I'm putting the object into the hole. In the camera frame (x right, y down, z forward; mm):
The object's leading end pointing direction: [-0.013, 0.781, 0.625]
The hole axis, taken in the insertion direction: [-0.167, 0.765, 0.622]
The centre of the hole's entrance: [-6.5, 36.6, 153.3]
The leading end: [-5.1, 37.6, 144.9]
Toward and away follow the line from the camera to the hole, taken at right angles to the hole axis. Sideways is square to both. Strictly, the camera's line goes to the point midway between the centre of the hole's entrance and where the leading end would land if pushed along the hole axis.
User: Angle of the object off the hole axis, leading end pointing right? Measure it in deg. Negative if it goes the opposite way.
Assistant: 9
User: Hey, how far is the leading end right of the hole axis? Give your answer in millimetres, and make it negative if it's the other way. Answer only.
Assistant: 2
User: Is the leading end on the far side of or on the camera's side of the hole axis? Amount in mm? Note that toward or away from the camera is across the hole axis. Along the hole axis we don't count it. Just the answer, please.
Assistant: 7 mm to the camera's side
